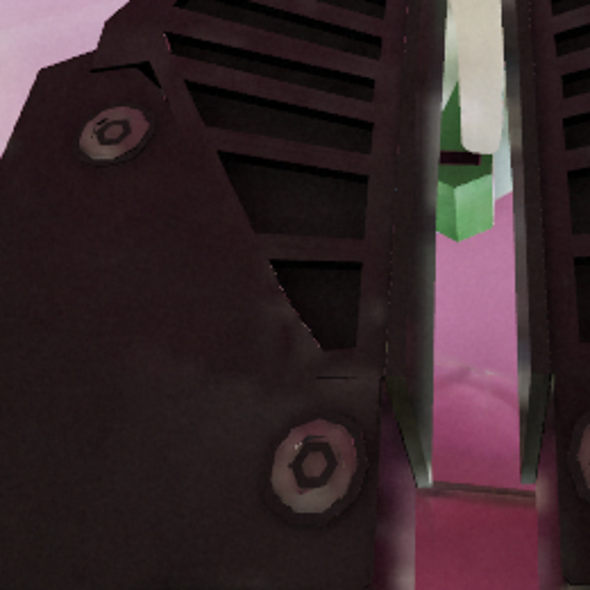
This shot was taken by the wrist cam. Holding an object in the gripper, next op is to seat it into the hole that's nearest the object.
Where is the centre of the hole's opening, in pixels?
(457, 157)

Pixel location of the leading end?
(481, 148)

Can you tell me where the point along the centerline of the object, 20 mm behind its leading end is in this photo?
(479, 91)

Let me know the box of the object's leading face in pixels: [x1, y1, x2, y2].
[465, 142, 497, 155]

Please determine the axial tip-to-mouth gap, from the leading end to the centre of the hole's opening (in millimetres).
10

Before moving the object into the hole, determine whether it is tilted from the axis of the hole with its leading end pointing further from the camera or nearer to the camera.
further

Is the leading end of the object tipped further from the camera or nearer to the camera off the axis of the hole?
further

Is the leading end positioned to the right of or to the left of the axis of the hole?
right

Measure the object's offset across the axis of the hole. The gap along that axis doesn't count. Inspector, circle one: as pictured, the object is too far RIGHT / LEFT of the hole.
Right

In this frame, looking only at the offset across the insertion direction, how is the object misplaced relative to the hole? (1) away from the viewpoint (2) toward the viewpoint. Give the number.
2

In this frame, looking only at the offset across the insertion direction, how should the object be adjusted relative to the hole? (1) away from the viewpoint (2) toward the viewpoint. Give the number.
1

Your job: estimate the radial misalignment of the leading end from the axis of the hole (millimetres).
9
